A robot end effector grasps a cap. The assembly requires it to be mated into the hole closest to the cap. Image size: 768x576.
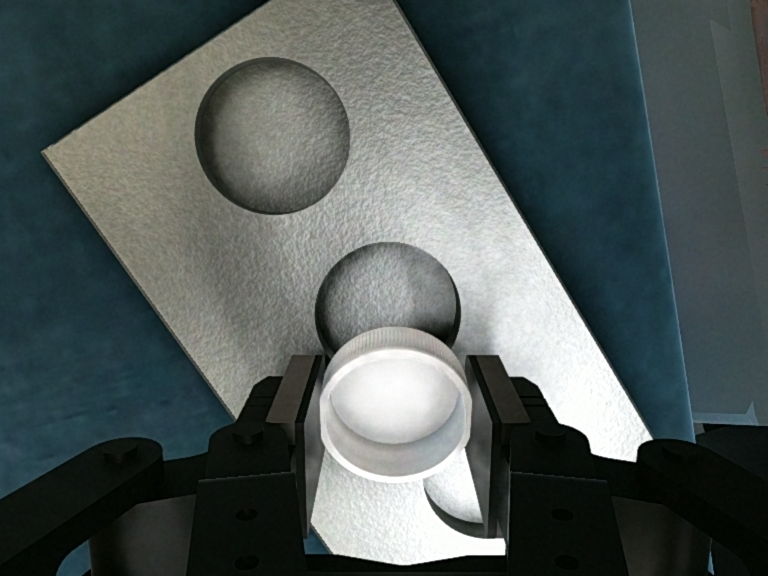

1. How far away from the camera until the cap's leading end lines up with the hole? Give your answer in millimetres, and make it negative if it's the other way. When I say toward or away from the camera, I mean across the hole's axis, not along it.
-15.0
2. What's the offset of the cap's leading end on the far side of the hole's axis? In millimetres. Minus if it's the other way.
15.0
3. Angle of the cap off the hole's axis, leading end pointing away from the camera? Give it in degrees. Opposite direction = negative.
-12
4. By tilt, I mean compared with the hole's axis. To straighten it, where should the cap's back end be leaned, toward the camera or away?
It should be leaned toward the camera.
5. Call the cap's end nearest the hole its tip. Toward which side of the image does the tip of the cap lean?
Right
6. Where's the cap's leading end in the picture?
(394, 386)
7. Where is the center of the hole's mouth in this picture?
(388, 314)
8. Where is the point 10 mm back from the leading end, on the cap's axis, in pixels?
(395, 410)
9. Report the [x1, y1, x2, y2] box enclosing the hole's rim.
[314, 241, 461, 385]
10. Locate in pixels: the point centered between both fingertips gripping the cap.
(395, 407)
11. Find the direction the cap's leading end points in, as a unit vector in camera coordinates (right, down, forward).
[0.00, -0.39, 0.92]
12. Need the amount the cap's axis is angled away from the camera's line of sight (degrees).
31 deg
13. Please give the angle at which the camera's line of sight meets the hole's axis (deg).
13 deg
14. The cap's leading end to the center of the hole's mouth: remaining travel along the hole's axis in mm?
Unclear from nearly end-on: roughly 0 to 8 mm. A side view would settle it.
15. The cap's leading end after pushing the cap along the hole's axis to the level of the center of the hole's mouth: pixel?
(393, 379)
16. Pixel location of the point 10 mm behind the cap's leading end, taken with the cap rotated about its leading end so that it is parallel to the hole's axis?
(397, 401)
